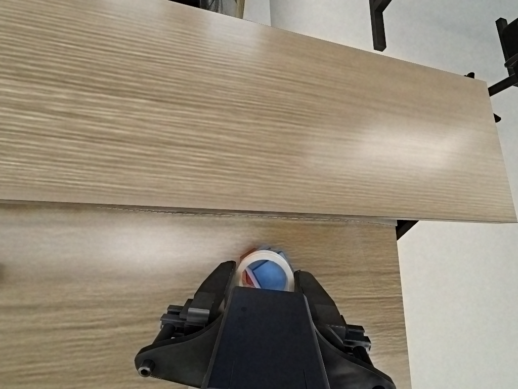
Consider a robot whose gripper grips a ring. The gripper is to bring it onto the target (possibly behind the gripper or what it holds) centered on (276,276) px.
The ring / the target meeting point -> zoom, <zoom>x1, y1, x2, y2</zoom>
<zoom>180, 230, 310, 360</zoom>
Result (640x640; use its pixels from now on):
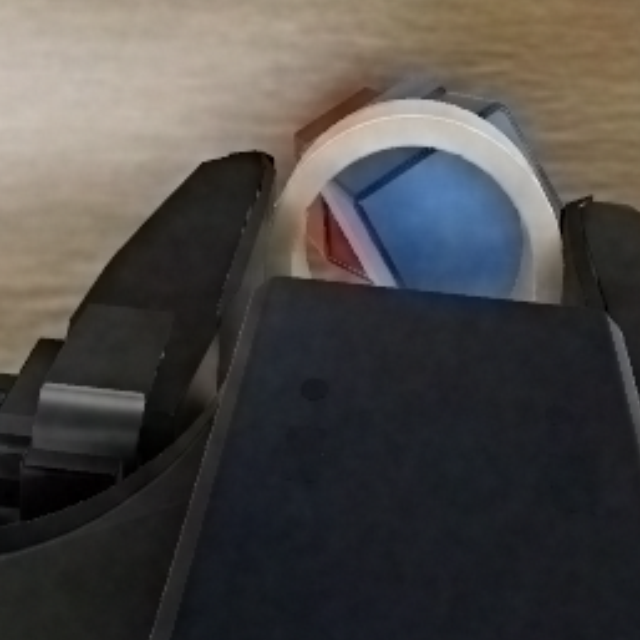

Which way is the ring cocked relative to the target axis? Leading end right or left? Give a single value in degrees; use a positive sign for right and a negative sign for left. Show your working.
Leading end at [413, 238]
10 mm back along its center line: [413, 259]
If it were straight, that would be at [430, 252]
The difference has a component of 17.0 px left
At about 6.98 px/mm, that's 17.0 / 6.98 = 2.4 mm
Its back end leans asin(2.4 / 10) = 14° that way, so its leading end points right
Final answer: +14

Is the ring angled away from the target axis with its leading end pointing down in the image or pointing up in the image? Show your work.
Leading end at [413, 238]
10 mm back along its center line: [413, 259]
If it were straight, that would be at [430, 252]
The difference has a component of 6.2 px down in the image
At about 7.67 px/mm, that's 6.2 / 7.67 = 0.8 mm
Its back end leans asin(0.8 / 10) = 5° that way, so its leading end points up in the image
Final answer: up

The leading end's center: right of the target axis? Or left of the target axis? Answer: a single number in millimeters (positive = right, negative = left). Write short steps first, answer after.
Leading end at [413, 238], target at [475, 230]
Gap along the axis ≈ 6.3 mm
Pushed straight on, it lands at [403, 230]
Its miss has a component of 72.2 px left
Scale that way ≈ 6.21 px/mm
Offset = 72.2 / 6.21 = 11.6 mm
Final answer: -11.6

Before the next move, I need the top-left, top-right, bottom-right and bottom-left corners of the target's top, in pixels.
[348, 199], [504, 95], [598, 260], [445, 374]

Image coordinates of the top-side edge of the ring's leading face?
[412, 98]

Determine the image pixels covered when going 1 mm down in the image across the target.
6.8

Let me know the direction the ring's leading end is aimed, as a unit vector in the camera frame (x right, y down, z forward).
[0.03, 0.12, 0.99]

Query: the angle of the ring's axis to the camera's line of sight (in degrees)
15

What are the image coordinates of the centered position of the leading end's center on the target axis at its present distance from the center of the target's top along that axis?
[488, 238]

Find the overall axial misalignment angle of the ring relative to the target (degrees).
15
